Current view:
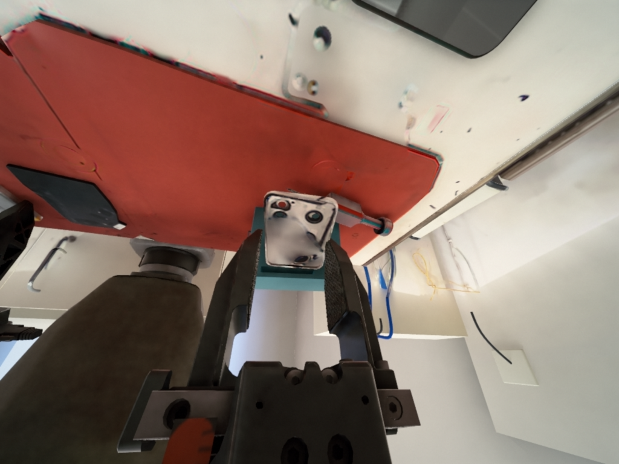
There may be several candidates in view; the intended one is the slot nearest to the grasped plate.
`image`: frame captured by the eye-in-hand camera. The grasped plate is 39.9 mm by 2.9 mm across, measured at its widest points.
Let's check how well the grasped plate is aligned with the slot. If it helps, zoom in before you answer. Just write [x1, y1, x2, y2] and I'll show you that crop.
[240, 160, 370, 290]
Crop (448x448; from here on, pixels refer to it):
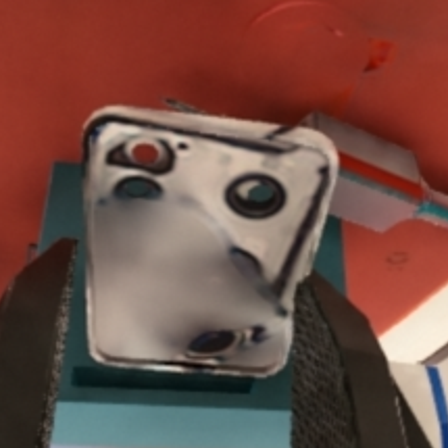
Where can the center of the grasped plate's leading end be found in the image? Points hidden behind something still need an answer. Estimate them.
(186, 366)
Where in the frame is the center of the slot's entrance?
(165, 380)
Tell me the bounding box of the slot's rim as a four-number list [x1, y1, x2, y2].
[69, 365, 256, 394]
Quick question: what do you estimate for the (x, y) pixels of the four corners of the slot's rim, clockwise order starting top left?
(72, 365), (256, 374), (256, 394), (69, 386)
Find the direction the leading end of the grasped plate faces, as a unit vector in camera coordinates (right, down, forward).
[-0.13, 0.69, 0.71]
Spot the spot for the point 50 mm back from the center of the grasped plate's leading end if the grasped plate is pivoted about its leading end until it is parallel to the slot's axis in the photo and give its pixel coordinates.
(199, 242)
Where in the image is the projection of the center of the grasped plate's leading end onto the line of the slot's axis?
(166, 356)
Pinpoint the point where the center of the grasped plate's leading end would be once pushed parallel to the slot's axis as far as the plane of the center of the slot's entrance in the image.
(184, 389)
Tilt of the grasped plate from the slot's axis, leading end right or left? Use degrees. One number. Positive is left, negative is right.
1
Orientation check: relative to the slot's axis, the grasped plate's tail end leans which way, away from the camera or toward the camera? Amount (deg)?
away, 13°
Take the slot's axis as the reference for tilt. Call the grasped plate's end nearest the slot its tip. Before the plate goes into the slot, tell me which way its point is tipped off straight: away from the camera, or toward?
Toward
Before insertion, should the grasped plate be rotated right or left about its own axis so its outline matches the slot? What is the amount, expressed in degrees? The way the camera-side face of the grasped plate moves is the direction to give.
right, 1°
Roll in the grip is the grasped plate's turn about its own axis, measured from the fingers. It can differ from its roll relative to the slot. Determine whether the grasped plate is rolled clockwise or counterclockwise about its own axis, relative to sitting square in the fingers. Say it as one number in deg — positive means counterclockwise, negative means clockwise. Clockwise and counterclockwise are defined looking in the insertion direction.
-3
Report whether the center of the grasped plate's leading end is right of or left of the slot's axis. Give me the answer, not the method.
right
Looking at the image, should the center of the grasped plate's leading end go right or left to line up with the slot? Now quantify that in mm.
left, 4.5 mm
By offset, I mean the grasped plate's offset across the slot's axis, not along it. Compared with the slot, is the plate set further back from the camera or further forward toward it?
Further forward
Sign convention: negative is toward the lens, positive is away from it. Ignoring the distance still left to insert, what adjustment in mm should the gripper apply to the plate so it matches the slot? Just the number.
2.0
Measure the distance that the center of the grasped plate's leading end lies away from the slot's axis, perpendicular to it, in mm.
4.9 mm
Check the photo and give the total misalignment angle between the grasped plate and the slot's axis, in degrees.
13°
